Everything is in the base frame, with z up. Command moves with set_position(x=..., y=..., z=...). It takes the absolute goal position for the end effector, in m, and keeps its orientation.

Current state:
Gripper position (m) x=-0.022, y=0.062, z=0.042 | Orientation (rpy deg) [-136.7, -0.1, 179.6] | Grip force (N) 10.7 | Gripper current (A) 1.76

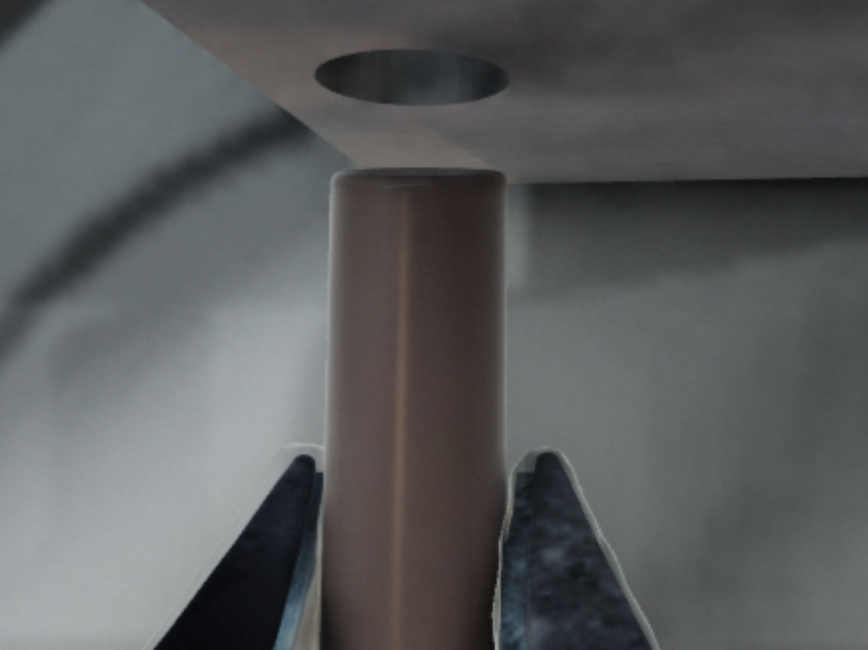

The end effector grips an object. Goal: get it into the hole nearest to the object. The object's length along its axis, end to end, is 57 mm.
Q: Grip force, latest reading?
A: 10.7 N

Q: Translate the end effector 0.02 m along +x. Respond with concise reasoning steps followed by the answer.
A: Now at x=-0.022, y=0.062, z=0.042
Move by x=0.020, y=0.000, z=0.000
x: -0.022 + 0.020 = -0.002
y: 0.062 + 0.000 = 0.062
z: 0.042 + 0.000 = 0.042
Answer: set_position(x=-0.002, y=0.062, z=0.042)
